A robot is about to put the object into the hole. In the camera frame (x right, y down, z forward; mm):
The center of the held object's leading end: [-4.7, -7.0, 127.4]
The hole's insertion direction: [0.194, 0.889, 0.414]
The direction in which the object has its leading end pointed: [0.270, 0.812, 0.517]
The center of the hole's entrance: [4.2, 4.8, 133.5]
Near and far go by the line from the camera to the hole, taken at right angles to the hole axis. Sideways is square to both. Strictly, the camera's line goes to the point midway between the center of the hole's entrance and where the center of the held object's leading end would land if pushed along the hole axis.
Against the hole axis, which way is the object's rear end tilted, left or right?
left
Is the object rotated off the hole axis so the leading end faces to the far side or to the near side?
far side
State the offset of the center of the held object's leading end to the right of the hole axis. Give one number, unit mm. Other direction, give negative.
-6
